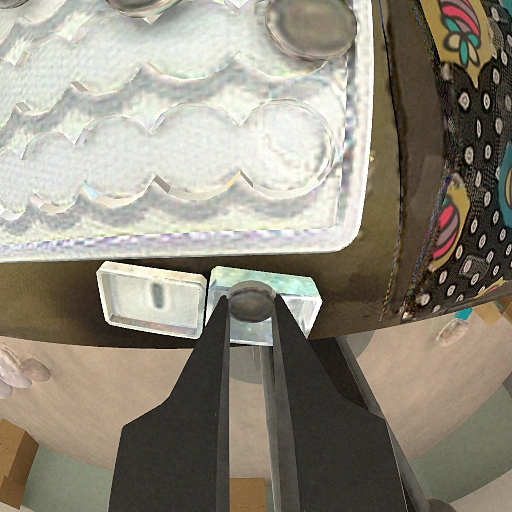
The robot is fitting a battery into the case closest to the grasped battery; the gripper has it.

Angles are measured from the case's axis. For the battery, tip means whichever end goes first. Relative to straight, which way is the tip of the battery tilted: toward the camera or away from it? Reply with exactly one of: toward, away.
toward

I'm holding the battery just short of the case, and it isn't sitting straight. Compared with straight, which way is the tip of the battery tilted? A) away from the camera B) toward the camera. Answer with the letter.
B

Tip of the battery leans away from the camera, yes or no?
No

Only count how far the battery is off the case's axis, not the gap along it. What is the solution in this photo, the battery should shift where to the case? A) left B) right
B

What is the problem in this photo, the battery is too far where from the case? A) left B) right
A

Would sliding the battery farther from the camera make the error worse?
No

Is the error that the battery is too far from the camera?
No
